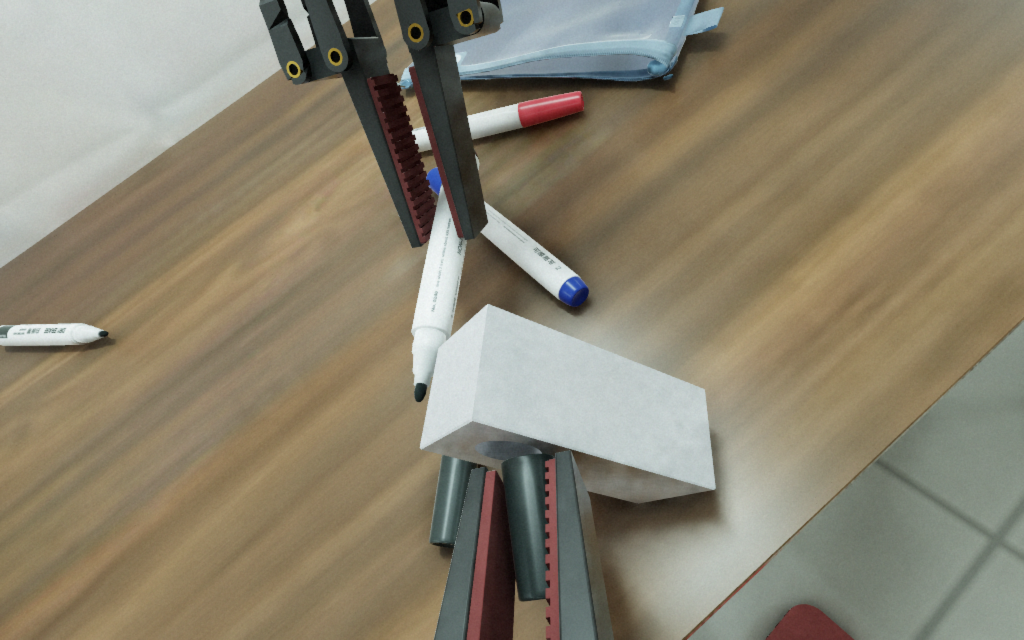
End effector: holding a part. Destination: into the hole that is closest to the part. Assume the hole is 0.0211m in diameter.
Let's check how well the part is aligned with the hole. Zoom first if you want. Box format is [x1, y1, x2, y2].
[440, 340, 710, 610]
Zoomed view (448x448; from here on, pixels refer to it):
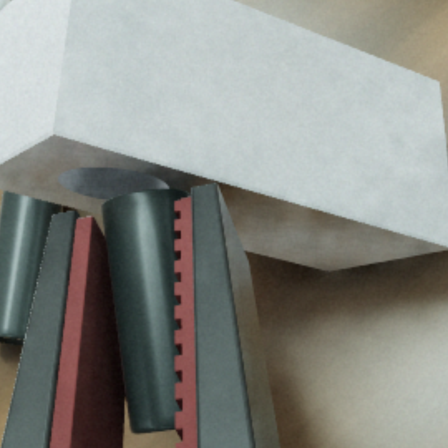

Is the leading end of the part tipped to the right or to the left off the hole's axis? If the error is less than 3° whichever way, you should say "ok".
left

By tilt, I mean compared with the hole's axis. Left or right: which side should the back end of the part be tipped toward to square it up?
Left

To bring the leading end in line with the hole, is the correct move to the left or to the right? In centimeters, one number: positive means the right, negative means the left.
-0.6

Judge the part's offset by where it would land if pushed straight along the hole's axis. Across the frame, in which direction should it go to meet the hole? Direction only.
left

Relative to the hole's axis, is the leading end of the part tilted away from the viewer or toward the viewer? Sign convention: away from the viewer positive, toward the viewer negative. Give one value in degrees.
-2

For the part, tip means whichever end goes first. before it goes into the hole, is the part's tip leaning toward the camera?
yes
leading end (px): (145, 200)
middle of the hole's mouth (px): (113, 185)
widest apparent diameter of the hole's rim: 112 px
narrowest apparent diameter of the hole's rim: 33 px
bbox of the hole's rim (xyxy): [58, 167, 169, 201]
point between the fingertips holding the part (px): (151, 255)
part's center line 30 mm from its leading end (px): (169, 377)
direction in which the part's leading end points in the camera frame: [-0.12, -0.87, 0.47]
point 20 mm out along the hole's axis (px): (102, 296)
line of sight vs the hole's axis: 74°
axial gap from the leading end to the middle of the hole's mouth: 0.2 cm
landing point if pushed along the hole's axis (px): (146, 187)
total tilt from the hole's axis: 12°
